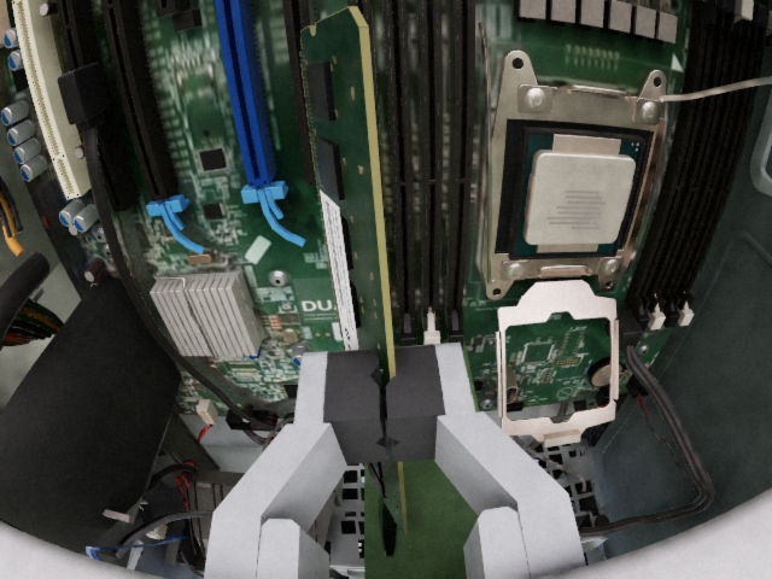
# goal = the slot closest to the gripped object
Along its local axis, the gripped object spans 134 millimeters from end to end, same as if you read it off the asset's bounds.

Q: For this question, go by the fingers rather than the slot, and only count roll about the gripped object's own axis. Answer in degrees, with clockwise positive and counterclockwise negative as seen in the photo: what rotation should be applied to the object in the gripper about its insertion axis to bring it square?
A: +23°

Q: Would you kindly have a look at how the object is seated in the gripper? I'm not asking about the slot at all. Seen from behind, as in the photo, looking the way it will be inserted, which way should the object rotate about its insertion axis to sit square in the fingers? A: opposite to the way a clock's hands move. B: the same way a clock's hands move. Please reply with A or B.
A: B

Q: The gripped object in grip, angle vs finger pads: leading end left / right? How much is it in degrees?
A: Left, 1°

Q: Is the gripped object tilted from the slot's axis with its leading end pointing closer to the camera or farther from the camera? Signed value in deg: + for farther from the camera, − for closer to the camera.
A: -7

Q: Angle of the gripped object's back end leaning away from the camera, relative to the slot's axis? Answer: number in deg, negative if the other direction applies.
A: +7

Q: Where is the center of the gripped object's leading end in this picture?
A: (386, 501)

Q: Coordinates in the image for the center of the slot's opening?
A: (387, 509)

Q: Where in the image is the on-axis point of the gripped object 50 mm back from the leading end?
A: (372, 411)

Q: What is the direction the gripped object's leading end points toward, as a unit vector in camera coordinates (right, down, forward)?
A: [0.07, 0.84, 0.54]

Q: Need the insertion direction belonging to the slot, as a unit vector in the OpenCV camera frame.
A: [0.05, 0.77, 0.64]

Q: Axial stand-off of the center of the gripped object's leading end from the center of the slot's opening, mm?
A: 8 mm

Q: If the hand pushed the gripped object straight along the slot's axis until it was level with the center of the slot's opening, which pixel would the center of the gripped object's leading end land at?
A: (387, 509)
